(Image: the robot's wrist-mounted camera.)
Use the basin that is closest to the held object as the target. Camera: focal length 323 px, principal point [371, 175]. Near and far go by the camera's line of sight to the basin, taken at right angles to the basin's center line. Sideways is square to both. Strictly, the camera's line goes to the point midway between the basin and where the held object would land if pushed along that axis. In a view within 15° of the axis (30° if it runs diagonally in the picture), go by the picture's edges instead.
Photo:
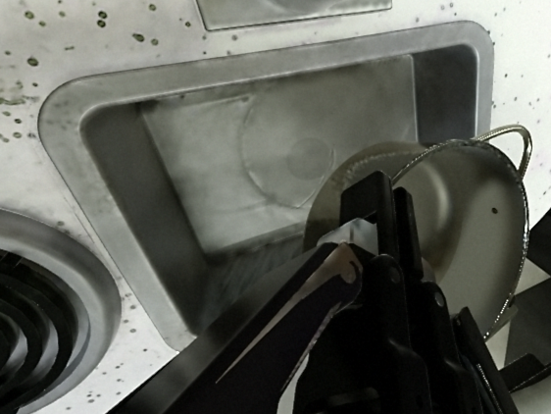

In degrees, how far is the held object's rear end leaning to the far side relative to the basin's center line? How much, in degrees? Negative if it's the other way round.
-3
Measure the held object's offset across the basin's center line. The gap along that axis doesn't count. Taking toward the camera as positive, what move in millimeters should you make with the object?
28.0 mm
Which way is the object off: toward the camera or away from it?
Away from the camera, 28.0 mm.
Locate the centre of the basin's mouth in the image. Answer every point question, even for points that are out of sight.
[337, 193]
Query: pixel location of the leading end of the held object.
[382, 229]
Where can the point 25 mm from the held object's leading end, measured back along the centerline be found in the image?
[406, 243]
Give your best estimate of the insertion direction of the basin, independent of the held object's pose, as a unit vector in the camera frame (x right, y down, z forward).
[-0.40, -0.38, 0.83]
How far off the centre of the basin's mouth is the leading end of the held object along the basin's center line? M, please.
0.0240 m
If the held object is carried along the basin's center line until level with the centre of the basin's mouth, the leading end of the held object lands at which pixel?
[367, 211]
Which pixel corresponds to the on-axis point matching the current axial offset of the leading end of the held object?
[350, 210]
